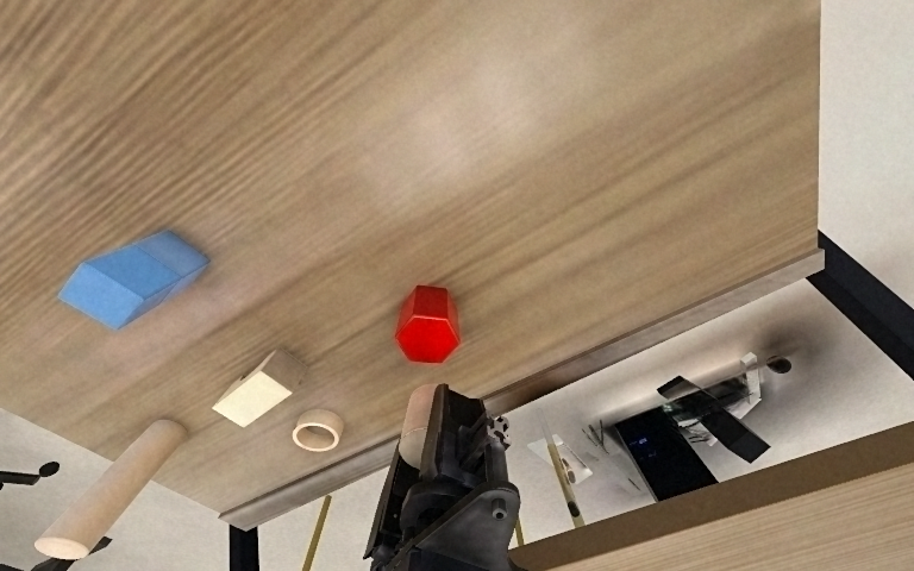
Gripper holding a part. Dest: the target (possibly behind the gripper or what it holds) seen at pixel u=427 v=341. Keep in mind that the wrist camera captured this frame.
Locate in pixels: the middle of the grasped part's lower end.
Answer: [435, 403]
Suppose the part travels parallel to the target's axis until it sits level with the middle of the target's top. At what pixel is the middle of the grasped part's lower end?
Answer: [436, 358]
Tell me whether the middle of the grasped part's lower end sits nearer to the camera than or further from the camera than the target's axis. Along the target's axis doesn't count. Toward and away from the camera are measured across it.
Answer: further
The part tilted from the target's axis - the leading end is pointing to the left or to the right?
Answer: right
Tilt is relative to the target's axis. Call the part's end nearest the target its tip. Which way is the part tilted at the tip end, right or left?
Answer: Right
